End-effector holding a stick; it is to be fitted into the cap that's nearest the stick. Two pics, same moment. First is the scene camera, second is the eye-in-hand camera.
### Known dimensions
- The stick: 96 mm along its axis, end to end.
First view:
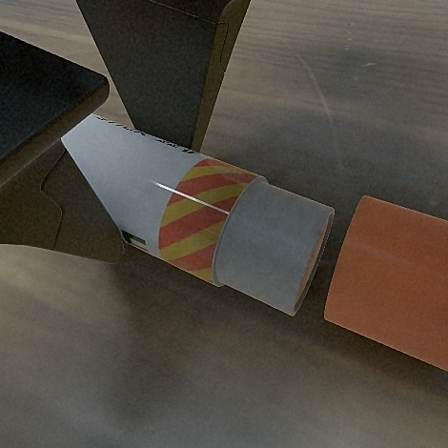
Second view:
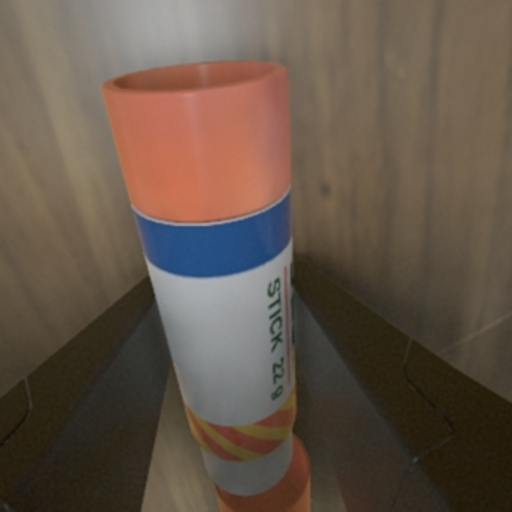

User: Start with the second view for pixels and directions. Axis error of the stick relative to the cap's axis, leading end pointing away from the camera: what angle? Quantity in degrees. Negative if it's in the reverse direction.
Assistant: 4.7

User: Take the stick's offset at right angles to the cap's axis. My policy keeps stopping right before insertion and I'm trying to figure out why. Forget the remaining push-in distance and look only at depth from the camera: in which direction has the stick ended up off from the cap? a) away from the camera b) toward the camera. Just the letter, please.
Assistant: a

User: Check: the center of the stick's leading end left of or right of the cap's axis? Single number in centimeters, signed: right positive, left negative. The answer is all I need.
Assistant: -0.30

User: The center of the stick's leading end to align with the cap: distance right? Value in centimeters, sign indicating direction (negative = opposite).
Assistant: 0.30

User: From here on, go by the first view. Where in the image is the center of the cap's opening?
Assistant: [346, 255]

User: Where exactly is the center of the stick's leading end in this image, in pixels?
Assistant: [315, 261]

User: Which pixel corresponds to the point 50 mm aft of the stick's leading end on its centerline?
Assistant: [133, 184]

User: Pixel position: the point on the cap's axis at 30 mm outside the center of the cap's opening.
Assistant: [226, 212]

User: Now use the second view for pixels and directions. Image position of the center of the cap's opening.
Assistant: [260, 464]

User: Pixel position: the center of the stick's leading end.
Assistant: [248, 447]

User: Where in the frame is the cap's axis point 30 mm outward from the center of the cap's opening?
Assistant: [252, 388]

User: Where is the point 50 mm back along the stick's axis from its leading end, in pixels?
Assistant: [229, 311]

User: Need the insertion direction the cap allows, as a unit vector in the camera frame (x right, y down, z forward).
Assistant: [0.07, 0.89, 0.45]

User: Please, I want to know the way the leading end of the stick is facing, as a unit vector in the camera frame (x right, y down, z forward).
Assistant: [0.07, 0.85, 0.53]

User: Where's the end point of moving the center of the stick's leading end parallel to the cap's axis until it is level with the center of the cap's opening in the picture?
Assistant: [249, 461]

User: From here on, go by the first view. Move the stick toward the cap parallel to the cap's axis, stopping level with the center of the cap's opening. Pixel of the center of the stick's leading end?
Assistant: [341, 271]

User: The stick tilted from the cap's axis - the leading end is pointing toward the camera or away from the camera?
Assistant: Away

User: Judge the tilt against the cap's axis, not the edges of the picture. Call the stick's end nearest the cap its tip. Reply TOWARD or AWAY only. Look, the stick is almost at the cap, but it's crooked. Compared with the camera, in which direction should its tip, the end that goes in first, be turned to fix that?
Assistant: TOWARD
